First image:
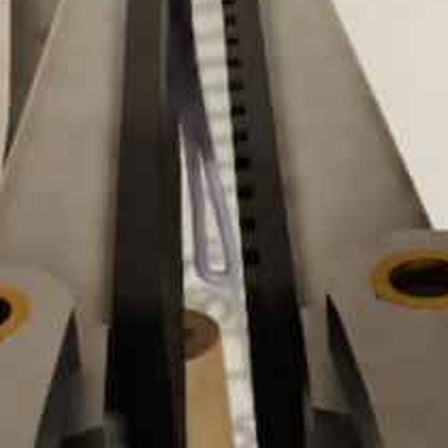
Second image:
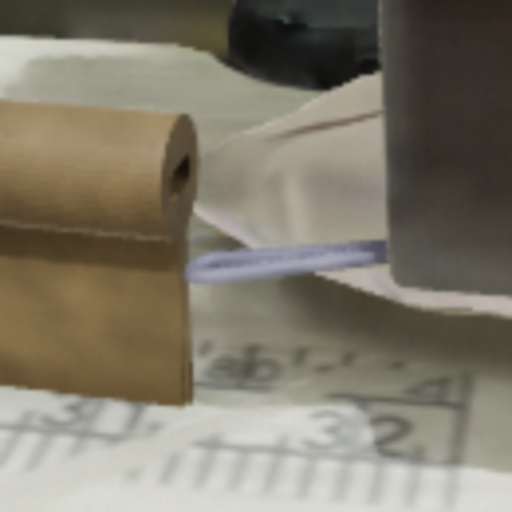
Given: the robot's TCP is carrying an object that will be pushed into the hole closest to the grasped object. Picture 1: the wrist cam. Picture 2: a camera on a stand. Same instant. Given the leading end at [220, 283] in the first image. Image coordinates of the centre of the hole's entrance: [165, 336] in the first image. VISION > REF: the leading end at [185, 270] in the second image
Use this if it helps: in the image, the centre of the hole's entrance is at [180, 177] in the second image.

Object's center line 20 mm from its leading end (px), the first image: [200, 132]
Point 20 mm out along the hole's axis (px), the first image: [141, 164]
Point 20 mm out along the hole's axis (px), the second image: [398, 196]
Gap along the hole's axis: 2.1 mm
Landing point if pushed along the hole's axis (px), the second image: [163, 268]
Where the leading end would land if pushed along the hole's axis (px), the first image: [222, 300]
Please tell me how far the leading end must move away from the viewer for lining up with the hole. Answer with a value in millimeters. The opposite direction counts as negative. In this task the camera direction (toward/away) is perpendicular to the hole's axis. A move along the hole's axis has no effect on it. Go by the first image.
-5.8
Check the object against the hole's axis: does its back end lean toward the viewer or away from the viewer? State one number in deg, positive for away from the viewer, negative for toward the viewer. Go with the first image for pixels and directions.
-11.2
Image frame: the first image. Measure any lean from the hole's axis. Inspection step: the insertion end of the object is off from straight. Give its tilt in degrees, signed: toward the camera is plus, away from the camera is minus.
-11.2°
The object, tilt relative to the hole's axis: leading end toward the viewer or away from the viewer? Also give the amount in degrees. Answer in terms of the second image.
4.8° away
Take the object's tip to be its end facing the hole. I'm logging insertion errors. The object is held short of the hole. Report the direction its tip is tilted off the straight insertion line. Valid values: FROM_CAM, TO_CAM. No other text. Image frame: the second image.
FROM_CAM
